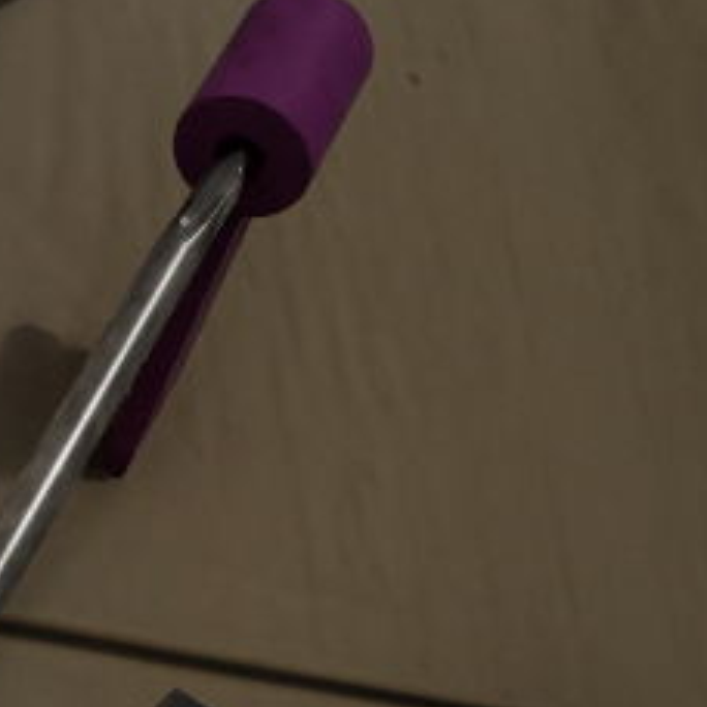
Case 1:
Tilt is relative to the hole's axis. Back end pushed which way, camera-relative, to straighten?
Toward the camera.
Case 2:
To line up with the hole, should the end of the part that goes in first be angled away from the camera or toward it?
away
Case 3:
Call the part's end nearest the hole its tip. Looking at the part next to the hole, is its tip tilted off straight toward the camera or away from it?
Its tip is tilted off toward the camera.
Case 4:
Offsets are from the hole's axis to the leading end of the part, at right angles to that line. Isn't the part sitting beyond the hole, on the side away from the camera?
No
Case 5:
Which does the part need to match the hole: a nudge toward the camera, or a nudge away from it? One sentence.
It needs a nudge away from the camera.
